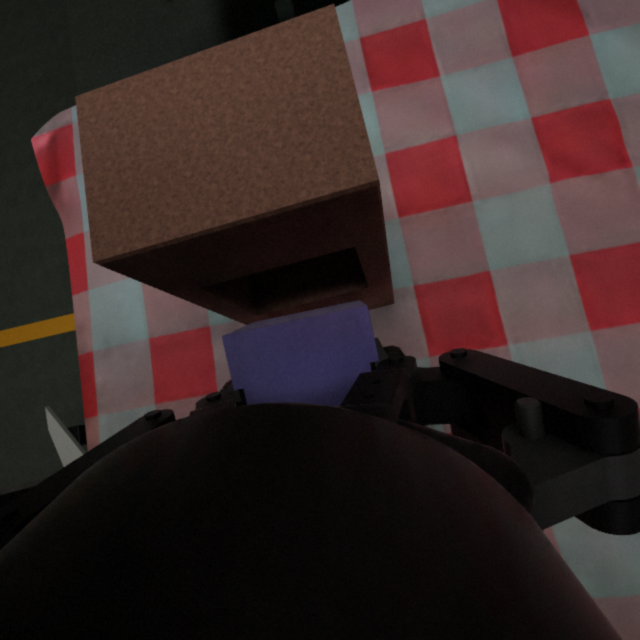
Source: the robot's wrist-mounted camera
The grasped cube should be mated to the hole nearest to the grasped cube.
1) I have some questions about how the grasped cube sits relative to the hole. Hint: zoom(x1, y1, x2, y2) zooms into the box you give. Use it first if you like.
zoom(140, 160, 420, 440)
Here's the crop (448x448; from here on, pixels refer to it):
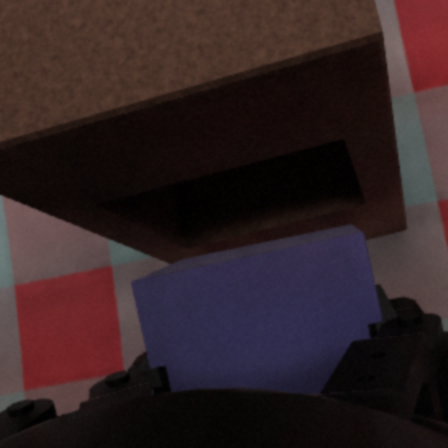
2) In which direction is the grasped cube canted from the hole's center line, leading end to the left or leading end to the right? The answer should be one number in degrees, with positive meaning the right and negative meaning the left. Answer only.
-0.8
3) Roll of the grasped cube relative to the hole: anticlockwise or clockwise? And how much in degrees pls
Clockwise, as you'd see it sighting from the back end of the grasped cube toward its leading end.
clockwise, 5.3°
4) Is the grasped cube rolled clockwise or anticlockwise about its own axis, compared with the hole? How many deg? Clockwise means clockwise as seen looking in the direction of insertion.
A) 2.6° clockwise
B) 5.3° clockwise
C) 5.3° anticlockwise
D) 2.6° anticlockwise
B
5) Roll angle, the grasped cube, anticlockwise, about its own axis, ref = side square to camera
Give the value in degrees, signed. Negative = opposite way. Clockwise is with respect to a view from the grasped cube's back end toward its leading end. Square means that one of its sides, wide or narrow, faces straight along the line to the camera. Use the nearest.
6.0
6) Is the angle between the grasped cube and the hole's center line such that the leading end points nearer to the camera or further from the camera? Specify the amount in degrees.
nearer, 14.8°
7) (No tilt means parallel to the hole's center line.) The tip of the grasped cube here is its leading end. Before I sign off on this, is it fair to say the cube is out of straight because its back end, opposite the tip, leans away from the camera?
Yes
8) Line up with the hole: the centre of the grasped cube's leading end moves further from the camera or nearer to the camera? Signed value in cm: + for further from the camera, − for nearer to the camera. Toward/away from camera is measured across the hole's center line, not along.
-0.4
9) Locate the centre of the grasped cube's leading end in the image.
(257, 247)
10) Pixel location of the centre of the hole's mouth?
(250, 204)
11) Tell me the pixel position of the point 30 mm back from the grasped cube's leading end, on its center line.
(282, 364)
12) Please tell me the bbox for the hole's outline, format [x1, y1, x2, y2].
[96, 138, 366, 249]
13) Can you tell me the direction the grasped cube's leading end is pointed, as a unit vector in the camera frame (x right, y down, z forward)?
[-0.21, -0.98, -0.06]
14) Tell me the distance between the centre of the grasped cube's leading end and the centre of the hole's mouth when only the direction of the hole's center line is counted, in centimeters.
1.0 cm
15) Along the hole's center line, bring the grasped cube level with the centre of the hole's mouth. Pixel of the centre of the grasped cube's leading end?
(249, 208)
